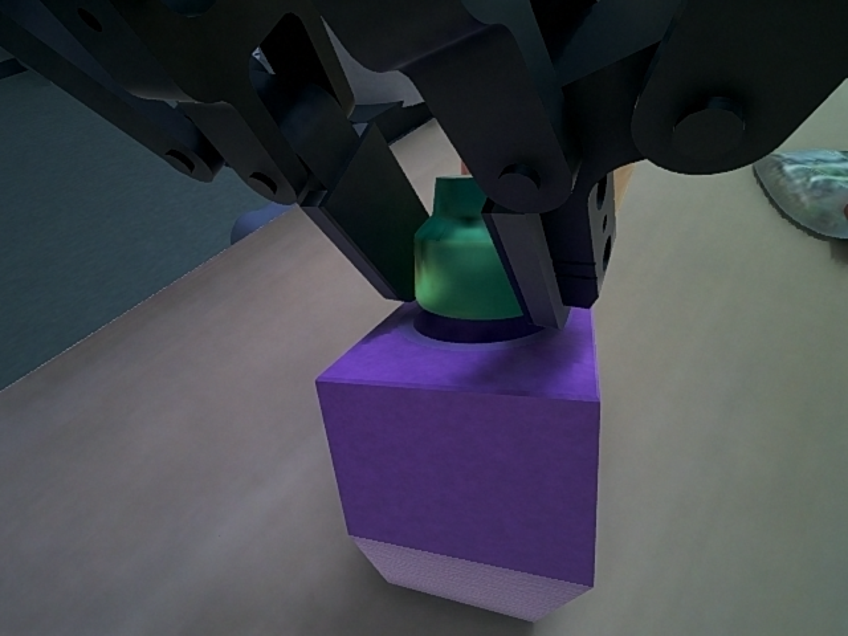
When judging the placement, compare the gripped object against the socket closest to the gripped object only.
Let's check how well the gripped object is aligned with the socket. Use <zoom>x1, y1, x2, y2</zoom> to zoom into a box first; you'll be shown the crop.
<zoom>360, 150, 620, 410</zoom>
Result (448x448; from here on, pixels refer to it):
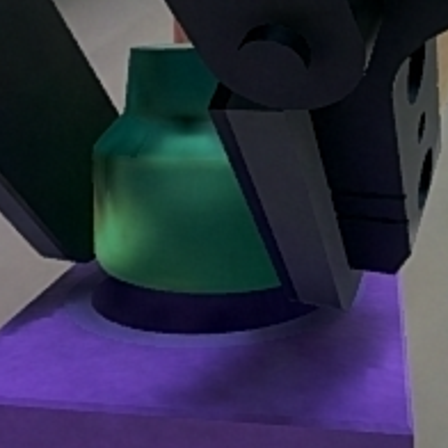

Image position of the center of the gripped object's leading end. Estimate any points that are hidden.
(208, 255)

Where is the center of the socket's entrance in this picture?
(209, 286)

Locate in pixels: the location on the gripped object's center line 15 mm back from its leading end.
(207, 148)

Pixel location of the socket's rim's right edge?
(333, 278)

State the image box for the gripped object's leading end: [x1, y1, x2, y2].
[95, 225, 324, 295]

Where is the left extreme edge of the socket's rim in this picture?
(91, 294)

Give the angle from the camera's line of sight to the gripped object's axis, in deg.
72

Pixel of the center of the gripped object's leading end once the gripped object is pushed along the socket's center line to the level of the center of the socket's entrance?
(210, 287)

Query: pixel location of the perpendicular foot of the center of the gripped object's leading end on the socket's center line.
(207, 254)

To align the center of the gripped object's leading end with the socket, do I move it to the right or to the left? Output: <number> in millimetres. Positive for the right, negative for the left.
0.0

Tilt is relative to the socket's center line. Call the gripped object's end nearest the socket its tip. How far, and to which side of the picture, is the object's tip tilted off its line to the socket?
3° to the left

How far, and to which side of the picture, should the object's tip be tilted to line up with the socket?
3° to the right

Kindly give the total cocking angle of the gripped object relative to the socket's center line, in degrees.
4
